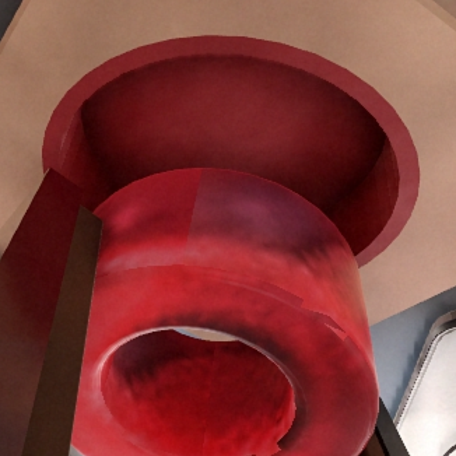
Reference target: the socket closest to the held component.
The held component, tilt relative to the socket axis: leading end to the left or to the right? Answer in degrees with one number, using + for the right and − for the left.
1
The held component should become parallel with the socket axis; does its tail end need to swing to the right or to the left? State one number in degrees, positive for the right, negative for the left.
1
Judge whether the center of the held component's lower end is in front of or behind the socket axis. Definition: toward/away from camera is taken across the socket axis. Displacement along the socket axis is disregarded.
behind
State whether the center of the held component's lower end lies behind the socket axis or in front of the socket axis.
behind
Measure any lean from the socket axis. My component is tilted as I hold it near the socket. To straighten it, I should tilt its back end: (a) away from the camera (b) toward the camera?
a
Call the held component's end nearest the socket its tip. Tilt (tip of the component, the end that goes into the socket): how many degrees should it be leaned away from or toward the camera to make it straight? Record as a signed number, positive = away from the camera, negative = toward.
-14°
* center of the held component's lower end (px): x=211, y=285
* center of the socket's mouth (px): x=222, y=192
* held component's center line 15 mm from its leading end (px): x=195, y=401
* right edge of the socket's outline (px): x=393, y=211
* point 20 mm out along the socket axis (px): x=202, y=378
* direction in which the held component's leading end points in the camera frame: [0.16, -0.51, 0.84]
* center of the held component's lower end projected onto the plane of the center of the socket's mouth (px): x=215, y=250
